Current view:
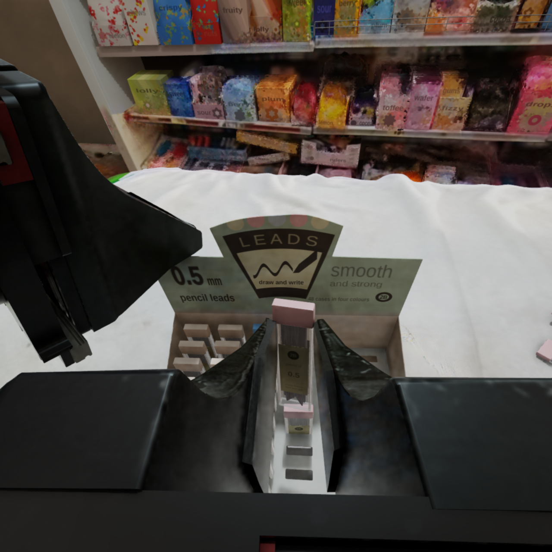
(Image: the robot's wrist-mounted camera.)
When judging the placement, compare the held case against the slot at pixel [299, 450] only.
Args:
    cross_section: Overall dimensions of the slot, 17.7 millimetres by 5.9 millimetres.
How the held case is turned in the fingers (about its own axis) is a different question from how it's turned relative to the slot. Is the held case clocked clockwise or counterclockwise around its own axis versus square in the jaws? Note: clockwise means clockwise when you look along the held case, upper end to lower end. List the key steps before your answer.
Across its lower end, its midline runs from (279, 401) to (311, 407)
Square in the fingers, that would run from (279, 404) to (311, 404)
So it's rolled about 12° clockwise
Final answer: clockwise

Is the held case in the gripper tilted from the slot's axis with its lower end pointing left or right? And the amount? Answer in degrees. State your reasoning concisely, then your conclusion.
Lower end at (295, 404)
50 mm back along its center line: (294, 341)
If it were straight, that would be at (293, 360)
The difference has a component of 1.2 px right
At about 2.19 px/mm, that's 1.2 / 2.19 = 0.5 mm
Its upper end leans asin(0.5 / 50) = 1° that way, so its lower end points left
Final answer: left, 1 degree

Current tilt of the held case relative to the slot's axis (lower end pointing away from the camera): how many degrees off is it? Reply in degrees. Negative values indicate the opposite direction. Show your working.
Lower end at (295, 404)
50 mm back along its center line: (294, 341)
If it were straight, that would be at (293, 360)
The difference has a component of 19.5 px away from the camera
At about 1.94 px/mm, that's 19.5 / 1.94 = 10.1 mm
Its upper end leans asin(10.1 / 50) = 12° that way, so its lower end points toward the camera
Final answer: -12

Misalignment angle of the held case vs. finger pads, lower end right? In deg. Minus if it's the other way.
0

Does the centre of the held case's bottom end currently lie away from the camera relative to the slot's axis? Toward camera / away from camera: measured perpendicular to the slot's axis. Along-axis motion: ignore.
yes

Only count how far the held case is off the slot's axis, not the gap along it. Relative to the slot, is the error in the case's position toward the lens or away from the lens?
Away from the lens

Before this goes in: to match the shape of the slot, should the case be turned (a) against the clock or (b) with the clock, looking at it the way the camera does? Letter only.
a

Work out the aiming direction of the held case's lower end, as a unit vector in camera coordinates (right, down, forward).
[0.04, 0.81, 0.58]

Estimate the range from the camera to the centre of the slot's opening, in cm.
25.2 cm

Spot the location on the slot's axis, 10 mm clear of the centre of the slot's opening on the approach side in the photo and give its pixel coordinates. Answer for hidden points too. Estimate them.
(299, 446)

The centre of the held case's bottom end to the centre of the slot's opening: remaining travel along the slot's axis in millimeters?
Can't tell exactly when looking along the axis: roughly 51 to 77 mm. A side view would settle it.

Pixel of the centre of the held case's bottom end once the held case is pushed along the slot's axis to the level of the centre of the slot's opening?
(296, 438)
